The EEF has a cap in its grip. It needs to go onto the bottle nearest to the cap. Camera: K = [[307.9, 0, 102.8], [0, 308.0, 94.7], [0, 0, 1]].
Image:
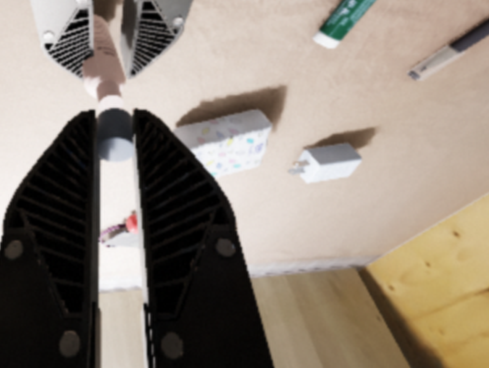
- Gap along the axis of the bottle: 18.2 mm
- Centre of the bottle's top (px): (111, 104)
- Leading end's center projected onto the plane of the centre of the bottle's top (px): (107, 92)
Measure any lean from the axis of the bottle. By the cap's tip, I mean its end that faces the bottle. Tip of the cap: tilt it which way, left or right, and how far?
9.5° to the left
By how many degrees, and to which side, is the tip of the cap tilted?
9.5° to the right
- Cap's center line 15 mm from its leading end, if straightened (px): (122, 150)
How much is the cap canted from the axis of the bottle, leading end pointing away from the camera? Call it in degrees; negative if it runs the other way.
+2.1
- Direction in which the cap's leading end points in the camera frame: [0.01, -0.64, 0.77]
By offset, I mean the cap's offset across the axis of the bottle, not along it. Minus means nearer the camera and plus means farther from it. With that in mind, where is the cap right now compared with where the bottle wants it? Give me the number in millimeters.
-8.1 mm
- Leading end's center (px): (114, 120)
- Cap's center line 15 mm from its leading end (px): (115, 150)
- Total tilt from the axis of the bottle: 9.7°
